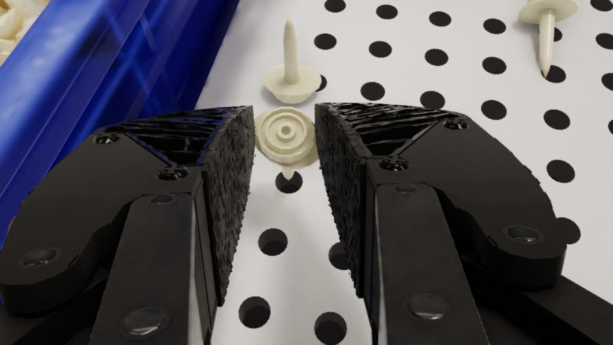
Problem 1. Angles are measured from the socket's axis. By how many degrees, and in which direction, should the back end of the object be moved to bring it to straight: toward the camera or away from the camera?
8°, away from the camera
